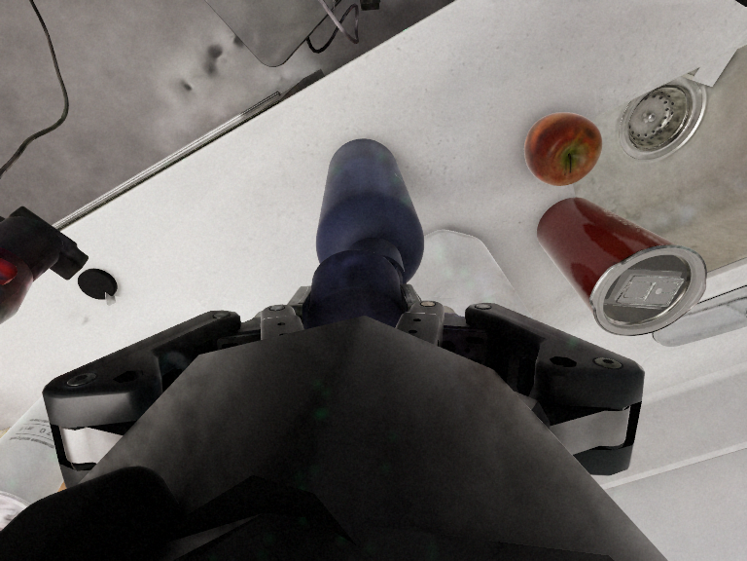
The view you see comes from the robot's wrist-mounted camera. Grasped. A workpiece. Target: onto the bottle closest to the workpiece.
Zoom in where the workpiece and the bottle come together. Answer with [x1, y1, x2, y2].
[280, 150, 460, 330]
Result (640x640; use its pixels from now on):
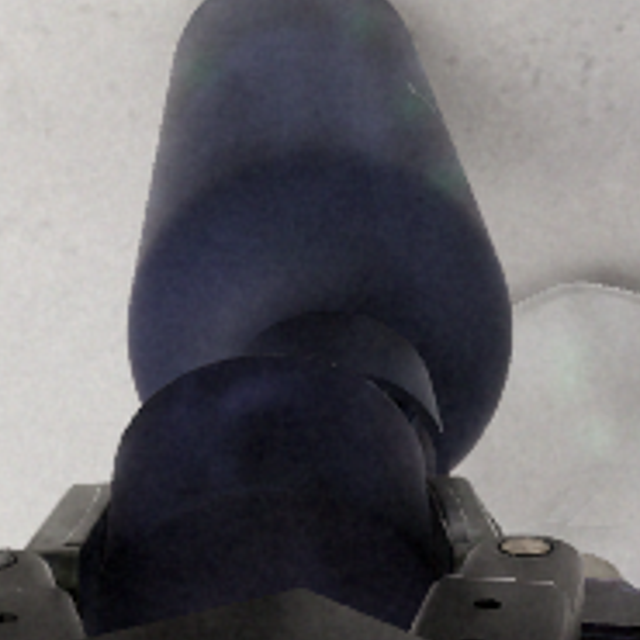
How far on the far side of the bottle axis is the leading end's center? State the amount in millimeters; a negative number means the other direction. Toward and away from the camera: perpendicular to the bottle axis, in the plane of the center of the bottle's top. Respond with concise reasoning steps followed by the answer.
Leading end at (270, 477), bottle at (333, 472)
Gap along the axis ≈ 24.7 mm
Pushed straight on, it lands at (268, 391)
Its miss has a component of 85.0 px nearer to the camera
Scale that way ≈ 5.56 px/mm
Offset = 85.0 / 5.56 = 15.3 mm
So: -15.3
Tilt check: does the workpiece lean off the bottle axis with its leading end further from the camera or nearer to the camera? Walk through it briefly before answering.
If it were straight, the workpiece would be seen about 32° from end-on
It's seen about 40° from end-on
Its tail end leans 40 - 32 = 8° further from the camera, so its leading end points nearer to the camera
So: Nearer
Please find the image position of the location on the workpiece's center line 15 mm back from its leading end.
(270, 553)
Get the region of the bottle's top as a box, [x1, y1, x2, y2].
[218, 370, 448, 566]
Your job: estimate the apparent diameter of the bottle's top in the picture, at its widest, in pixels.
231
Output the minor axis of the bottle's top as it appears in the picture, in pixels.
195
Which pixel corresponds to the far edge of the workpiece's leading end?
(279, 588)
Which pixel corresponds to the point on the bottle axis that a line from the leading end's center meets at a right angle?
(342, 564)
